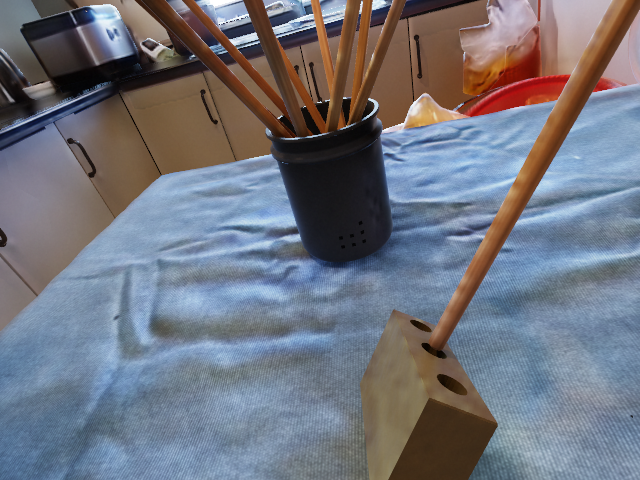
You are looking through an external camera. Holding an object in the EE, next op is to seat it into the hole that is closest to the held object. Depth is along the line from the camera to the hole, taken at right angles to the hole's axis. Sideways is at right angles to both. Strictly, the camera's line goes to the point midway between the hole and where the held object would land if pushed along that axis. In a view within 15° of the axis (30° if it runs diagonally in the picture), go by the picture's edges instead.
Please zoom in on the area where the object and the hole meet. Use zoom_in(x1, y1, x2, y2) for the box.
zoom_in(400, 270, 500, 370)
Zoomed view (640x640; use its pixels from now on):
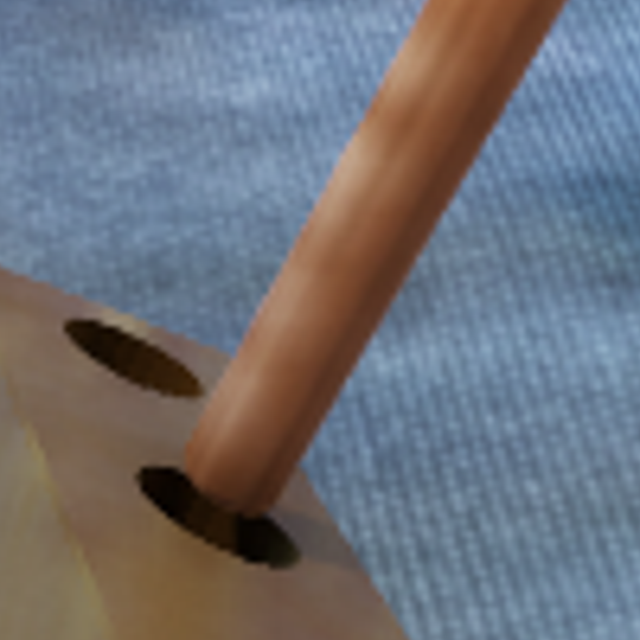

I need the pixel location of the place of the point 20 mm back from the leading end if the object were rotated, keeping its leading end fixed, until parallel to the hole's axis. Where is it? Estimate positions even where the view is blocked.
(370, 185)

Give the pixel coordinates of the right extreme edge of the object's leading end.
(267, 522)

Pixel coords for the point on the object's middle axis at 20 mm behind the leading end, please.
(384, 199)

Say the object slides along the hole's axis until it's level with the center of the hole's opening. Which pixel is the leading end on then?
(213, 507)

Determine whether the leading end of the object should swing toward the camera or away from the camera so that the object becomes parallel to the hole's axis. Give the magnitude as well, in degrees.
4.3 deg toward

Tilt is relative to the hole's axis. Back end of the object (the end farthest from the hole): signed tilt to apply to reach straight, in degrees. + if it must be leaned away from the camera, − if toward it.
4.3°

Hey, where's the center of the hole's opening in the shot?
(217, 515)

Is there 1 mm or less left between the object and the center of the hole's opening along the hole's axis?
yes

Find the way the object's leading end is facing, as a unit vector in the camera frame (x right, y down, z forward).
[-0.36, 0.89, 0.28]

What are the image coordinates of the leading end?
(220, 494)

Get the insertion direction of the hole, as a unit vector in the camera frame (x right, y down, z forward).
[-0.36, 0.91, 0.19]

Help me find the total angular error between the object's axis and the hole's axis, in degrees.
5.1
